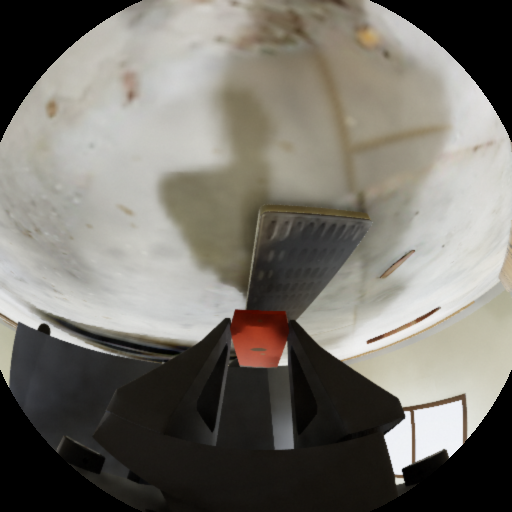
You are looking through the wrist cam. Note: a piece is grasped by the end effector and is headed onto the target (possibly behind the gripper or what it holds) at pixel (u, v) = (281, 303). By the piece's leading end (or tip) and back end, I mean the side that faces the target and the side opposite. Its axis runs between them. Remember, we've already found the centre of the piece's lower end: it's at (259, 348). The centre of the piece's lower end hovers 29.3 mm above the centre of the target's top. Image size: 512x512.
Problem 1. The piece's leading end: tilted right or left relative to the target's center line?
right

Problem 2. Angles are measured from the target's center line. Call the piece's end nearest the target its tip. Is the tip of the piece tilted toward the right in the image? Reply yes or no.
yes
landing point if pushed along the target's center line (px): (256, 310)
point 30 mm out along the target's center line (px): (287, 344)
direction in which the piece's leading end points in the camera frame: [0.05, -0.67, 0.74]
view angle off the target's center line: 68.9 degrees

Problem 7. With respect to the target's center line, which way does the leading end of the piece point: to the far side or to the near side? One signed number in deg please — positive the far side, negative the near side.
12.5

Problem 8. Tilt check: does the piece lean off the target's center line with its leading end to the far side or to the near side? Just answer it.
far side

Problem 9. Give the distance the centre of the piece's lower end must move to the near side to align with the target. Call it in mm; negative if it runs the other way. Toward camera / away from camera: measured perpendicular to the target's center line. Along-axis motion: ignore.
8.2

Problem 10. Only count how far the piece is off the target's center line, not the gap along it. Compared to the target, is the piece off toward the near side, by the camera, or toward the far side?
Toward the far side, 8.2 mm.

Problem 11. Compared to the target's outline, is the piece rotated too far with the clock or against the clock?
against

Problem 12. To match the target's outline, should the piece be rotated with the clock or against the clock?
with
